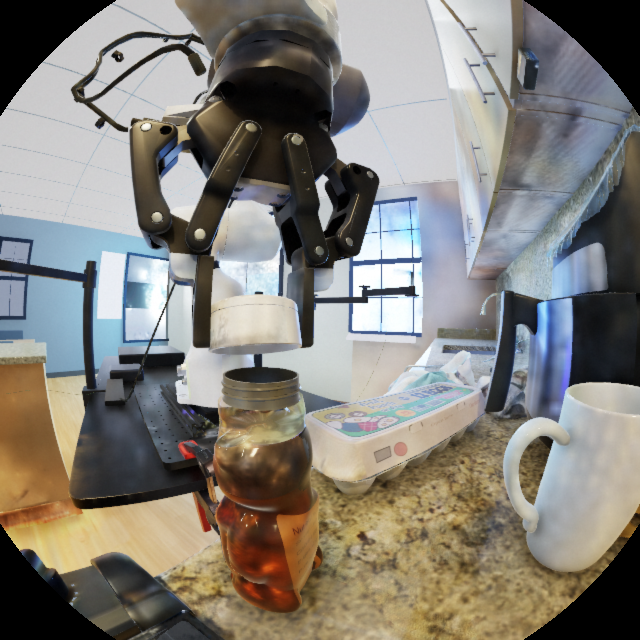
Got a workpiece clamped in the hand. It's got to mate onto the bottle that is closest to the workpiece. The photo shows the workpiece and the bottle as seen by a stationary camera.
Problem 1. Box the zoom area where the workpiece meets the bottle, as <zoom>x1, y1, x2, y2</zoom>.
<zoom>170, 270, 310, 410</zoom>
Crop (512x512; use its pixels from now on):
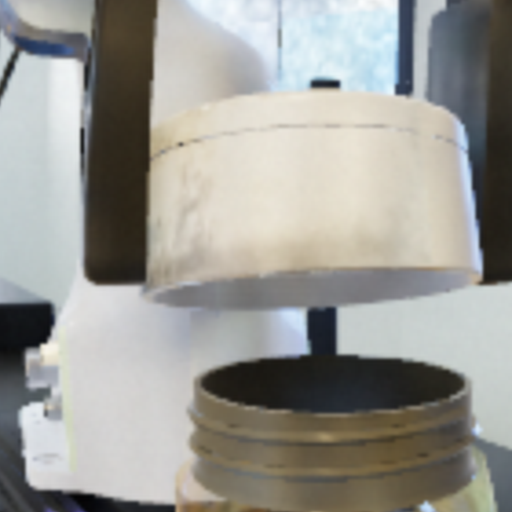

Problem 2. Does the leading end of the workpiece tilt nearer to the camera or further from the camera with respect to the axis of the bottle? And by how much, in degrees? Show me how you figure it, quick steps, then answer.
If it were straight, the workpiece would be seen about 83° from end-on
It's seen about 96° from end-on
Its upper end leans 96 - 83 = 13° further from the camera, so its leading end points nearer to the camera
=> 13° nearer

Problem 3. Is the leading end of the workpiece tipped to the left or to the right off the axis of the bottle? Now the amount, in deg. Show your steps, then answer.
Leading end at [312, 293]
10 mm back along its center line: [307, 210]
If it were straight, that would be at [312, 208]
The difference has a component of 5.6 px to the left
At about 8.31 px/mm, that's 5.6 / 8.31 = 0.7 mm
Its upper end leans asin(0.7 / 10) = 4° that way, so its leading end points to the right
=> 4° right

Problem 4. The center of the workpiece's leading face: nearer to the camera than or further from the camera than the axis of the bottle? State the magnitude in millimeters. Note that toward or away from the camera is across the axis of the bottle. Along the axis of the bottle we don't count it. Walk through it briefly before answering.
Leading end at [312, 293], bottle at [332, 380]
Gap along the axis ≈ 10.1 mm
Pushed straight on, it lands at [312, 376]
Its miss has a component of 4.5 px further from the camera
Scale that way ≈ 1.77 px/mm
Offset = 4.5 / 1.77 = 2.5 mm
=> 2.5 mm further
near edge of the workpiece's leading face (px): [306, 270]
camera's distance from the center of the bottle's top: 11.4 cm
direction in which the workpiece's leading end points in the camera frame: [0.10, 0.97, -0.20]
